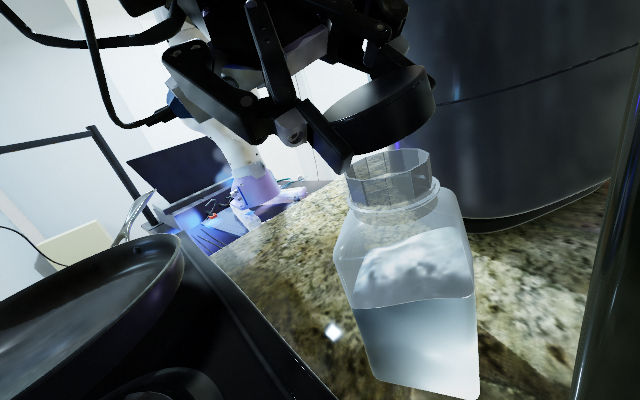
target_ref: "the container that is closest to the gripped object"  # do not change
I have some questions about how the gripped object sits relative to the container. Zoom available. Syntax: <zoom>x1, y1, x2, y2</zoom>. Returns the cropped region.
<zoom>280, 60, 450, 230</zoom>
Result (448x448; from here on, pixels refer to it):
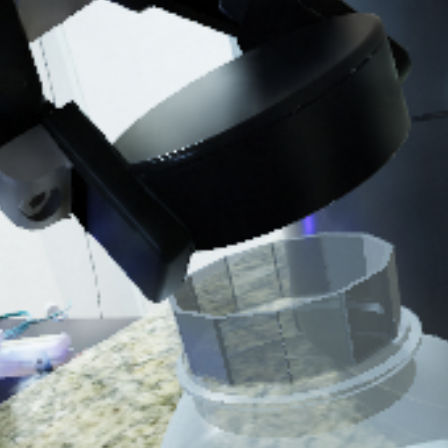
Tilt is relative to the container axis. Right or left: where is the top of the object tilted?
left
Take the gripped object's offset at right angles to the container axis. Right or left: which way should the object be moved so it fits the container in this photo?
left
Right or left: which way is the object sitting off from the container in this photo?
right
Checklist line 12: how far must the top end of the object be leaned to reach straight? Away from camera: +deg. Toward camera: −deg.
10°
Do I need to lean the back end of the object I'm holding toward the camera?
No.
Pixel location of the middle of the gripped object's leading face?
(264, 176)
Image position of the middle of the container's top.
(273, 271)
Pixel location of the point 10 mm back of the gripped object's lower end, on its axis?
(247, 132)
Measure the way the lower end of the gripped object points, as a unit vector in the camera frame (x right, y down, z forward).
[0.47, 0.74, 0.47]
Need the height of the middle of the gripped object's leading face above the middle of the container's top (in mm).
21.1
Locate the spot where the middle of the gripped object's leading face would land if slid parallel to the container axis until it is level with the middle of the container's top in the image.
(283, 272)
